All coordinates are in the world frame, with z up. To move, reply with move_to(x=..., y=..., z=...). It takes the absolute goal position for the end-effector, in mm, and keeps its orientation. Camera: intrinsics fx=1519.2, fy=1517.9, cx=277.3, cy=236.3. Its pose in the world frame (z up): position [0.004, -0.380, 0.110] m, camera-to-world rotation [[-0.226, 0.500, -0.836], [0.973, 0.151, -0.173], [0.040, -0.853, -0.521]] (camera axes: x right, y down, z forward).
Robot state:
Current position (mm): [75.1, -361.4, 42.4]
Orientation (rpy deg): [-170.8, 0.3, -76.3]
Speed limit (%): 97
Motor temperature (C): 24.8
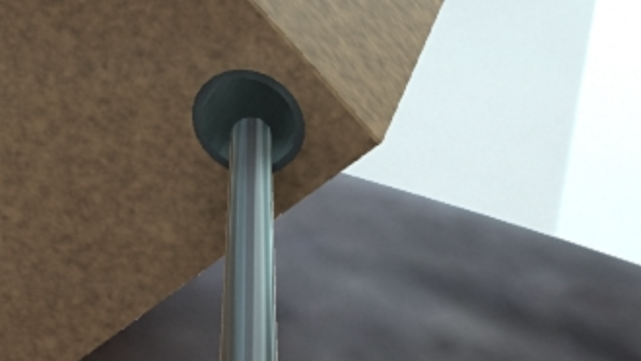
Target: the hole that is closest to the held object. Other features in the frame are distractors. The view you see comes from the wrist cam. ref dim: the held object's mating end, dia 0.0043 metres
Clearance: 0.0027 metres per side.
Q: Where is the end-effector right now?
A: [75.1, -361.4, 42.4]
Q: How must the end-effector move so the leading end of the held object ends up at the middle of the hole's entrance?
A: move_to(x=74.3, y=-361.9, z=42.8)
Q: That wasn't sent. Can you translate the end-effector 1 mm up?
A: move_to(x=75.1, y=-361.4, z=43.4)
